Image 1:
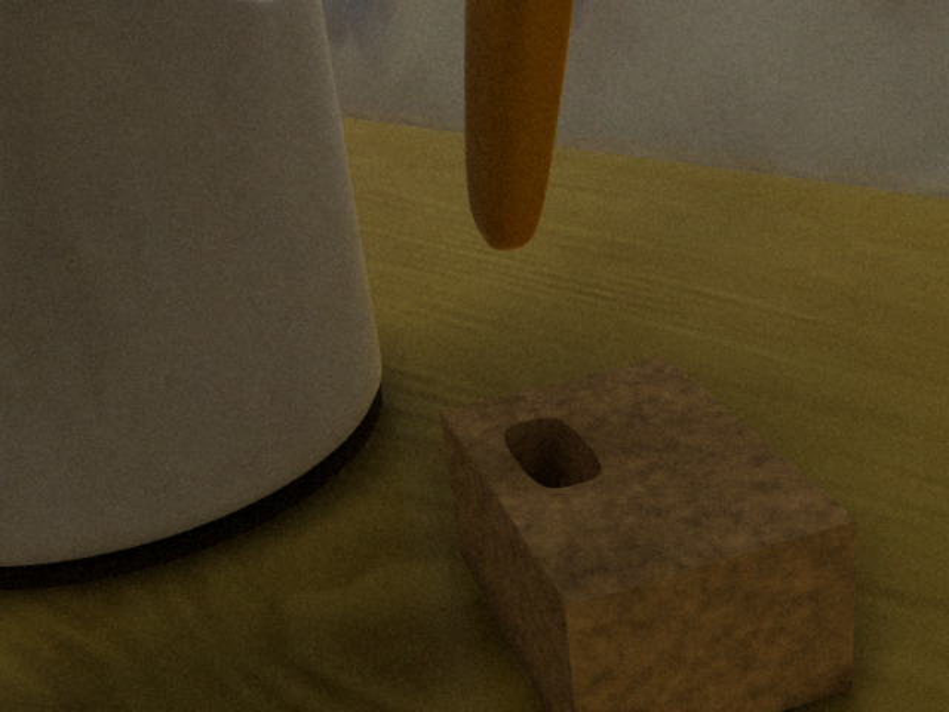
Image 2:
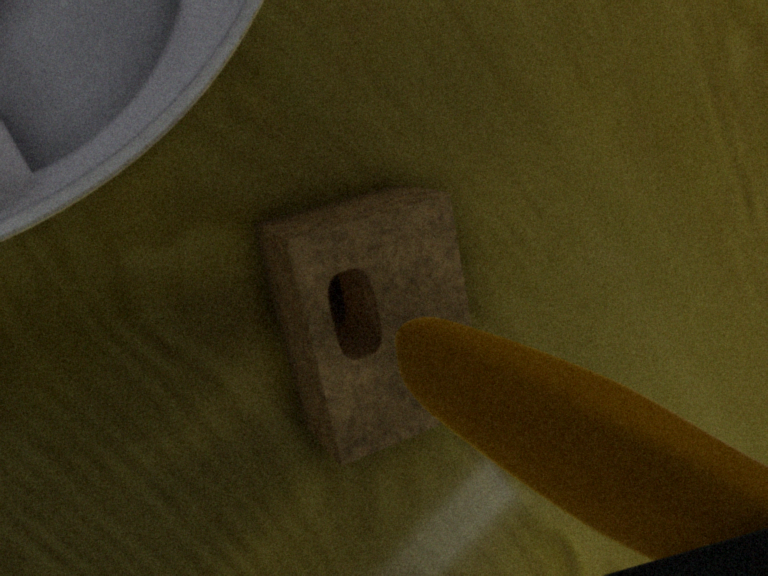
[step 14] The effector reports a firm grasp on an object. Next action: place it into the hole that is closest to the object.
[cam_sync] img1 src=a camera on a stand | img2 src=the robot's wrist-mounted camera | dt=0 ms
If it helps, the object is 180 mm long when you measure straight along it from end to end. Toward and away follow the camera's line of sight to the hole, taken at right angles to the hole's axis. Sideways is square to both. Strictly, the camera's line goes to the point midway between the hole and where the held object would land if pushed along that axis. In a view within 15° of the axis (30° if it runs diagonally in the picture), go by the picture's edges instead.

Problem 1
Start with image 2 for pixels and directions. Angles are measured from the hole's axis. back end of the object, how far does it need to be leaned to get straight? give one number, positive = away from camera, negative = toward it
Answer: -9.9°
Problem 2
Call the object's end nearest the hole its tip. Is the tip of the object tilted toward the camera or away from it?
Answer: toward
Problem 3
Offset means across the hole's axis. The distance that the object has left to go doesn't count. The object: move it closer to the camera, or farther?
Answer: Farther
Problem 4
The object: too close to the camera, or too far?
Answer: Too close
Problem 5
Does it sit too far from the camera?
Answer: No.
